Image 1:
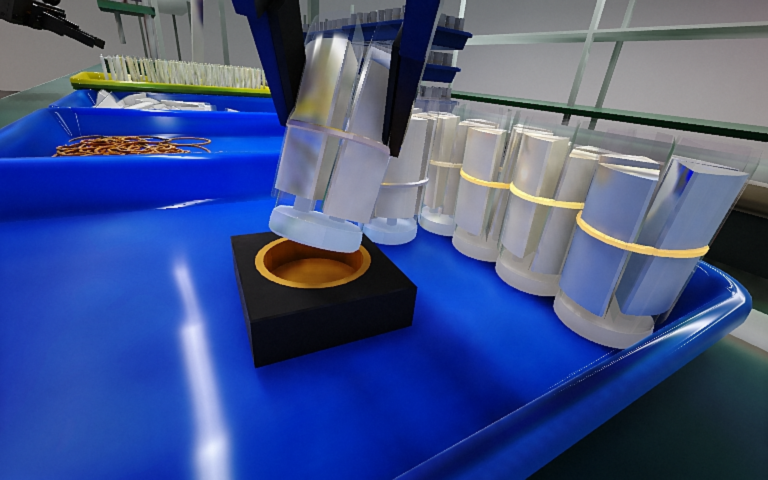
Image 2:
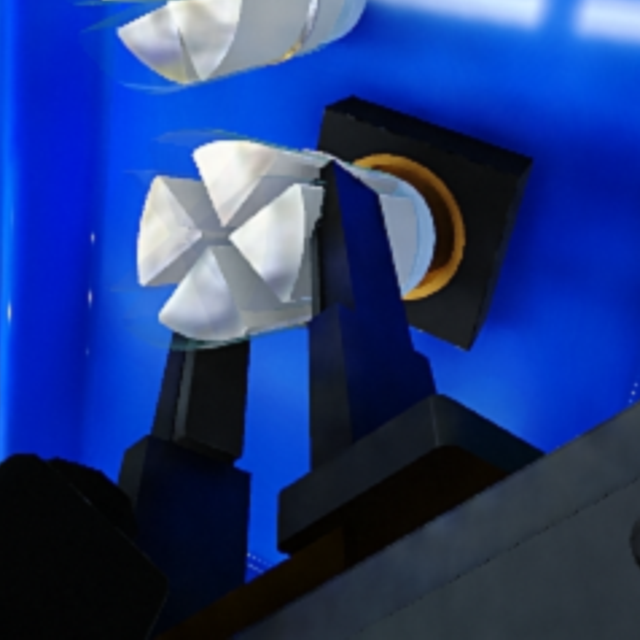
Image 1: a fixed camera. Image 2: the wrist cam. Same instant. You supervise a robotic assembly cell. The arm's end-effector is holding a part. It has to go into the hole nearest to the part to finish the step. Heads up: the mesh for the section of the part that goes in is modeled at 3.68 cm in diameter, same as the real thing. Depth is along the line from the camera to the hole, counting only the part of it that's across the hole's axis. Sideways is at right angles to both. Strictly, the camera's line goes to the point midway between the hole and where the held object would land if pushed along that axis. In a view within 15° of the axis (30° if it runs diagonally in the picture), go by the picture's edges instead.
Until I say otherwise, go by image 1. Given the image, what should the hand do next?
Swing the part's rear end 15 degrees left and 17 degrees towards the camera, pivoting on its leading end. Then guide it straight in.
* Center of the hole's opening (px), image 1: (314, 256)
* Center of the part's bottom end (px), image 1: (314, 239)
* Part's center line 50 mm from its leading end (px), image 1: (347, 116)
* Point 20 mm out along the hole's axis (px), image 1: (314, 211)
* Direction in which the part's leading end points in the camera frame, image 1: [-0.28, 0.96, 0.10]
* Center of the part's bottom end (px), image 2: (380, 237)
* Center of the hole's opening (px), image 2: (392, 228)
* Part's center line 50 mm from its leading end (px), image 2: (271, 236)
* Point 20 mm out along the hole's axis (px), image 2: (363, 255)
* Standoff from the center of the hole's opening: 7.7 mm
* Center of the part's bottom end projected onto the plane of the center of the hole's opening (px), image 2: (390, 228)
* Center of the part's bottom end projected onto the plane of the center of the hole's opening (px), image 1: (314, 256)

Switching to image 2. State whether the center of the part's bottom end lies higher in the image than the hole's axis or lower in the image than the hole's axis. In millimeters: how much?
Higher, 0.3 mm
